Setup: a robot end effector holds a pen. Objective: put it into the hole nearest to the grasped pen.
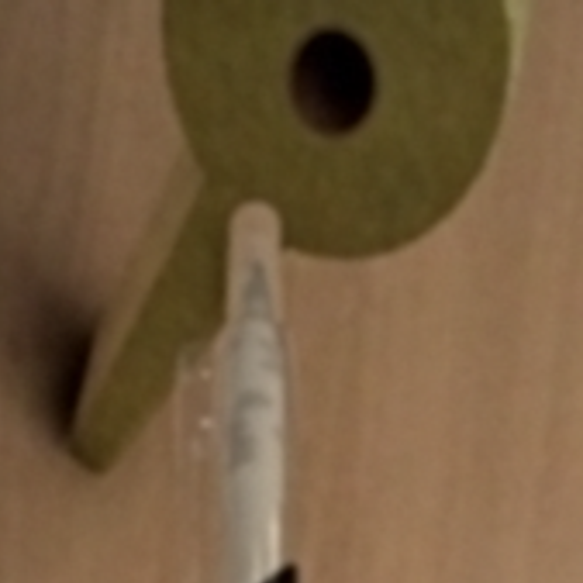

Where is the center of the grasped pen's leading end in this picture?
(254, 225)
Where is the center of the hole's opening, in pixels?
(332, 84)
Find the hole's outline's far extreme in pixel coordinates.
(321, 129)
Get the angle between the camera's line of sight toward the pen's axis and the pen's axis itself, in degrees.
41
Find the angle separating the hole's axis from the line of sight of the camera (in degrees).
38
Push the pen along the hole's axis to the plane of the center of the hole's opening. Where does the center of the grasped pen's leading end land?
(271, 156)
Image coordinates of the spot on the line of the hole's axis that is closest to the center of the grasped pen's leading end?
(315, 158)
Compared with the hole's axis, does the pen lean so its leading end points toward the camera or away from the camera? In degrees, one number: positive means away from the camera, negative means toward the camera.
+3
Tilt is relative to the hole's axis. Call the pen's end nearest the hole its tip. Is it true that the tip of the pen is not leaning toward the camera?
Yes
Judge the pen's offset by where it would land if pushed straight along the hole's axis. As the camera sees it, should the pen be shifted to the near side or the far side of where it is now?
the near side
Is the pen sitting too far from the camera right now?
Yes
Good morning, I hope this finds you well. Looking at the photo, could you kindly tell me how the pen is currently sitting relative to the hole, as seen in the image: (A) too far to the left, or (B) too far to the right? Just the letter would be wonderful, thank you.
A
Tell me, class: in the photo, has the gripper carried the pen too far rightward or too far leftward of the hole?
It has carried it too far leftward.
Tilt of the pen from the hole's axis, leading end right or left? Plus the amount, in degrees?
12° left
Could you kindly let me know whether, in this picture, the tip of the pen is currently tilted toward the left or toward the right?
The tip is tilted toward the left.
